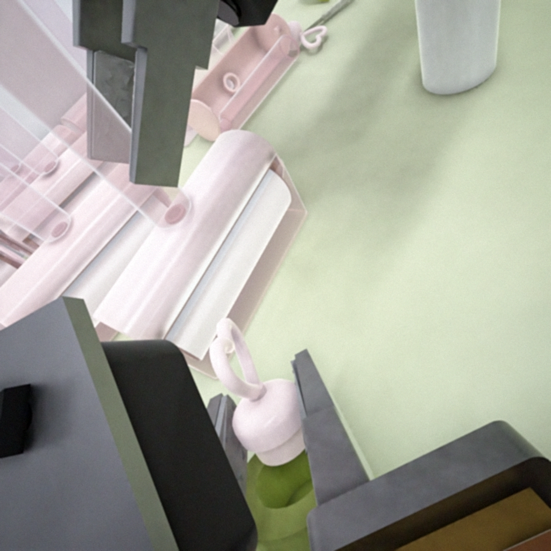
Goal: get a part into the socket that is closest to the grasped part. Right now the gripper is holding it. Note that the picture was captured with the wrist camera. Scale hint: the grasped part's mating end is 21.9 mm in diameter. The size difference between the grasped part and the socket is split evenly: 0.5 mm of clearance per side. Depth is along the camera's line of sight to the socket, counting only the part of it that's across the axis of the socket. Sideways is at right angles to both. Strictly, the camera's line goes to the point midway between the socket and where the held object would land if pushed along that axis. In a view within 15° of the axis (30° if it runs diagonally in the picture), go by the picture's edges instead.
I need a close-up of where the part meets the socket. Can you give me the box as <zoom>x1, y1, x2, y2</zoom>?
<zoom>100, 261, 390, 551</zoom>
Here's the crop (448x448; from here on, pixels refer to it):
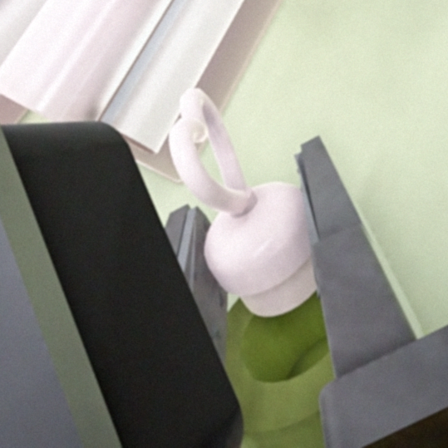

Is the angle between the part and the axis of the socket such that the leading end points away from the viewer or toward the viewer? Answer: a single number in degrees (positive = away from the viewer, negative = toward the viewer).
2.7

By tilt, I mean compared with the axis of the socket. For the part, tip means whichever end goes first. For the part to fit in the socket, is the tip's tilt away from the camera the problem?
Yes

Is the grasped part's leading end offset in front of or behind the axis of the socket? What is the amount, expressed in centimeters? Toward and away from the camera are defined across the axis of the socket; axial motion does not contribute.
Behind, 0.5 cm

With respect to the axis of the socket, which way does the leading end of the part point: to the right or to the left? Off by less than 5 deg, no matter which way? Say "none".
none

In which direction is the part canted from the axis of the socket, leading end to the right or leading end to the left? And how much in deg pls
Left, 0.4 deg
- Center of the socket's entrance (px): (294, 322)
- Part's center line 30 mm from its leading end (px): (208, 149)
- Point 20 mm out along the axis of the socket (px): (239, 238)
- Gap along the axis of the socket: 0.6 cm
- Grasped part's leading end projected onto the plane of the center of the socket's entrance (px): (300, 296)
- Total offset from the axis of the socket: 0.6 cm
